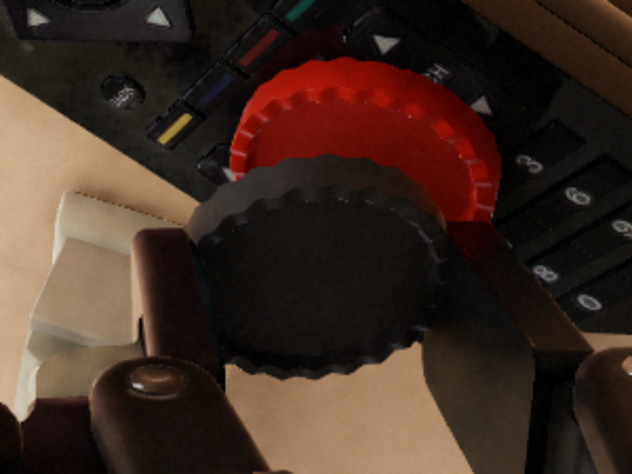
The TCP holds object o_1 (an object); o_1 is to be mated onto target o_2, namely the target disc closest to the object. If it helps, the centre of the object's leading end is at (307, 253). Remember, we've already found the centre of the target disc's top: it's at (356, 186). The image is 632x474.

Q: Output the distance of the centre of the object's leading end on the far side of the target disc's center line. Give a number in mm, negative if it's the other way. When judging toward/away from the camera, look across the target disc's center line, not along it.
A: 1.4

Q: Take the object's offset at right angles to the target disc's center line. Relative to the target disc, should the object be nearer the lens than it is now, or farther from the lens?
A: Nearer

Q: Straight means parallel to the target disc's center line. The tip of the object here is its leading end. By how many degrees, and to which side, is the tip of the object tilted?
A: 20° to the left

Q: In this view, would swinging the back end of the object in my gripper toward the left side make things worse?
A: No

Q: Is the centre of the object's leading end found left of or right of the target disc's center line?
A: left

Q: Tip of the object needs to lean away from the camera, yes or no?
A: No

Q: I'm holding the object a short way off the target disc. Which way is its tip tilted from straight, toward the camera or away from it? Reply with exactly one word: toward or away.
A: away
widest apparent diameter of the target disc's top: 271 px
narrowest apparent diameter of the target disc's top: 174 px
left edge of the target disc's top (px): (228, 150)
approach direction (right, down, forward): [0.36, -0.71, 0.61]
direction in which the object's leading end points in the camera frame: [0.01, -0.65, 0.76]
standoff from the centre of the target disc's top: 11.5 mm
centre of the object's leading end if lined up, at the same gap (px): (337, 255)
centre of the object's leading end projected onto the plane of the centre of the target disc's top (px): (328, 186)
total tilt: 22°
